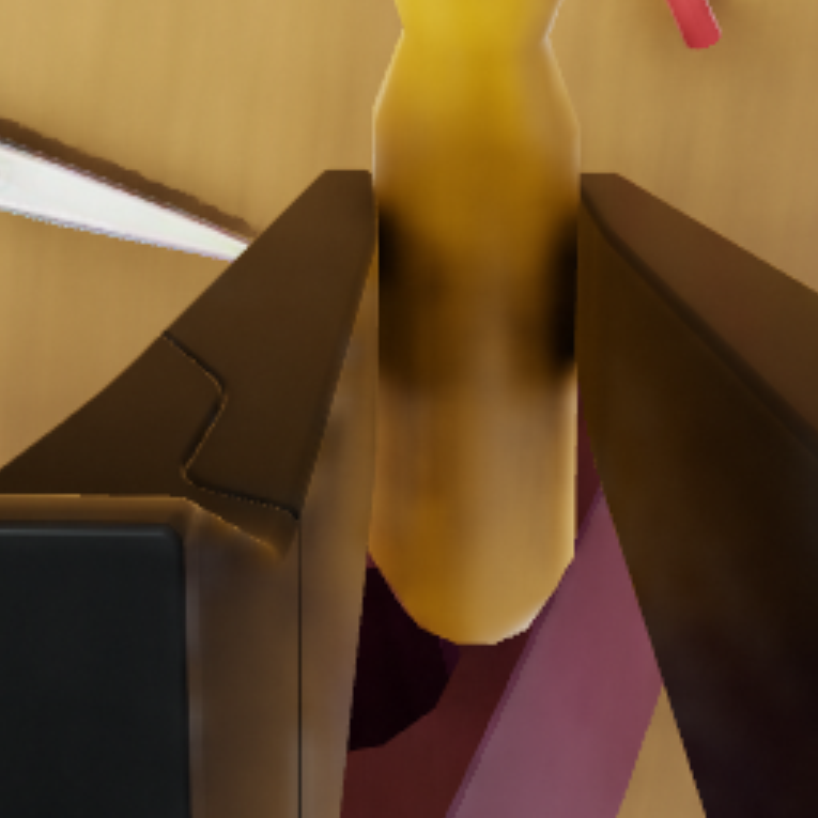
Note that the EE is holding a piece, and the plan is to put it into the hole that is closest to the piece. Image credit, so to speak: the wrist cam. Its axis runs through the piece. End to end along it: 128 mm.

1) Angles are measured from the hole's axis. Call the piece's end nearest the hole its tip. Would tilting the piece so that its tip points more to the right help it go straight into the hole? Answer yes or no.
yes

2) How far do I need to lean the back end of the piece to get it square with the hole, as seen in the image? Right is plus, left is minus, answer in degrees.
-13.0°

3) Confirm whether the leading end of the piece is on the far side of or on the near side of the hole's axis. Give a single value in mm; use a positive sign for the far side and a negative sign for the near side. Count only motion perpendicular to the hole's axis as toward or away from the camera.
-3

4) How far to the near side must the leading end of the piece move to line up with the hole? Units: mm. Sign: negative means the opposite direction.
-3

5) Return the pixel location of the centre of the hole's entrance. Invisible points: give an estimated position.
[350, 654]

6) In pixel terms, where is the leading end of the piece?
[467, 598]

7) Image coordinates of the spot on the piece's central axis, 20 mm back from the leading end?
[470, 377]

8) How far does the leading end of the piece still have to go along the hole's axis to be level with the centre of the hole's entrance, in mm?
5 mm

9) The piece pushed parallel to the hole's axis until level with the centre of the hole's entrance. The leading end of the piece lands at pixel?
[479, 647]
